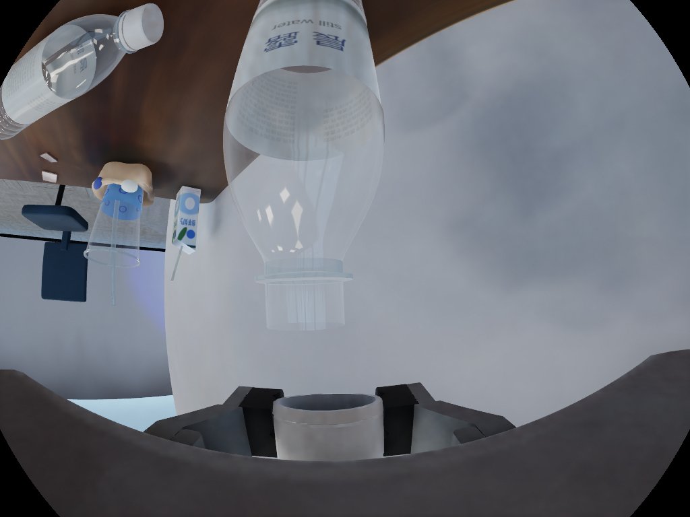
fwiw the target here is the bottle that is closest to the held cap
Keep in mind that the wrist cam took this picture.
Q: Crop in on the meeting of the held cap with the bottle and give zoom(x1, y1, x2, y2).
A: zoom(160, 210, 440, 490)
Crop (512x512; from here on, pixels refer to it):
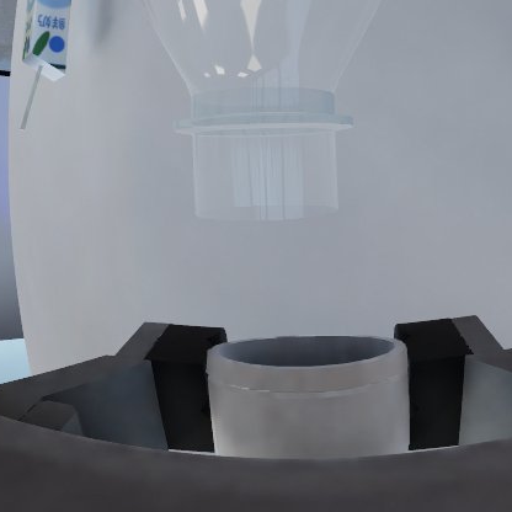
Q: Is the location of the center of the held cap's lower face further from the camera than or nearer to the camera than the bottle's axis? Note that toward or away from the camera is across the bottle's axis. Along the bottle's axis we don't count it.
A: Nearer
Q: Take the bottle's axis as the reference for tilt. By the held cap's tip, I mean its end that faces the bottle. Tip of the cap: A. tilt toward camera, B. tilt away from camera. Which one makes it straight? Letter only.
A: A
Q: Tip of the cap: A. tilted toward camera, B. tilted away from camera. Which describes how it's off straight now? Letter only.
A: B
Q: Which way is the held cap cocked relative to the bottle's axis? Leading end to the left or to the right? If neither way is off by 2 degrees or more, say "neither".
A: neither
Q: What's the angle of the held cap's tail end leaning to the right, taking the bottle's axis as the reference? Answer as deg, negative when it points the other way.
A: -1.5
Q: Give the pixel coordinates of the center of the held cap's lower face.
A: [306, 348]
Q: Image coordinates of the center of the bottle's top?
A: [263, 133]
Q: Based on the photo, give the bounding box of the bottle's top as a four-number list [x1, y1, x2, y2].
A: [173, 126, 352, 137]
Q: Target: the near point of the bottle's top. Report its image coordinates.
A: [260, 126]
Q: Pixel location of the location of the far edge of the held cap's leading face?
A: [302, 335]
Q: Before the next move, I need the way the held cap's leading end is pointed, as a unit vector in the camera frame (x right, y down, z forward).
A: [-0.05, -0.94, 0.35]
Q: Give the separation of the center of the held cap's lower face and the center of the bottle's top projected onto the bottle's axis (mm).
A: 35.2
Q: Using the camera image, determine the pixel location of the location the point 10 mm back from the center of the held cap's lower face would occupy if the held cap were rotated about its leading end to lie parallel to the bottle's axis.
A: [310, 402]
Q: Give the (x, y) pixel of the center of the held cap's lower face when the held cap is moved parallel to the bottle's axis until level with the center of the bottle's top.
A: [294, 125]
